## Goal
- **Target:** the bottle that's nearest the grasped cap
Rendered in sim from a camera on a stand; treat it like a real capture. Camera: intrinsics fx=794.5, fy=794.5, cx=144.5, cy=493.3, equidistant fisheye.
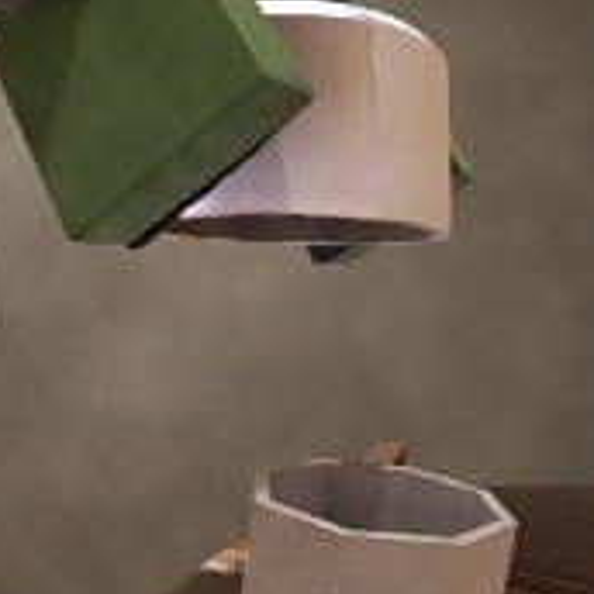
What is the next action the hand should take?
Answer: Tilt the grasped cap's top 3.3° to the right and 2.9° toward the viewer, pivoting on its leading end. Shift the grasped cap 11.5 mm to the right and 8.2 mm toward the viewer. Then slide it straight on.
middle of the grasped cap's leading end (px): [292, 231]
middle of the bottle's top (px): [381, 495]
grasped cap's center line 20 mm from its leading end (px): [291, 52]
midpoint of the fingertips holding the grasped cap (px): [317, 200]
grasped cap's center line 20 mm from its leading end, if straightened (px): [301, 50]
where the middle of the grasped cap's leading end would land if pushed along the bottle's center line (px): [275, 462]
